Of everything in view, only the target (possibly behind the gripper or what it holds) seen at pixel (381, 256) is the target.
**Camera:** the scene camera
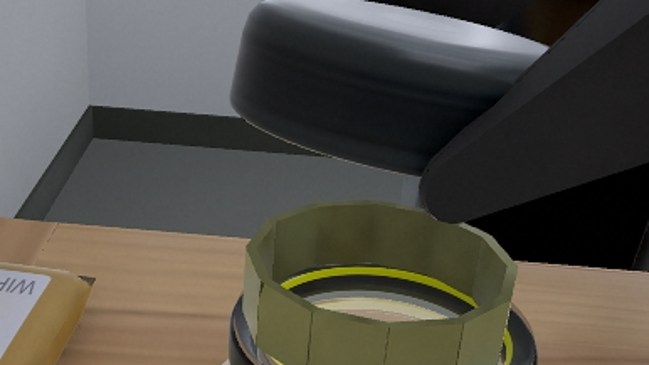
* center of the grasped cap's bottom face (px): (393, 133)
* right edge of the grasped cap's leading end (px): (560, 169)
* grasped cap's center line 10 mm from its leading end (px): (413, 51)
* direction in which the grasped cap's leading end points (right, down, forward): [-0.18, 0.91, 0.36]
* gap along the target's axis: 17.0 mm
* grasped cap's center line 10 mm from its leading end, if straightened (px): (404, 52)
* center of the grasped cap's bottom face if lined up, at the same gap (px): (397, 133)
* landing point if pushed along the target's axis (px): (378, 256)
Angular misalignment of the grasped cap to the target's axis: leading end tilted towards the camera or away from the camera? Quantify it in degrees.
9.0° towards
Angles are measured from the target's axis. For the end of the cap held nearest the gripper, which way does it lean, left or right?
right
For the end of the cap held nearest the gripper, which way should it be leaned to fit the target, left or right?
left
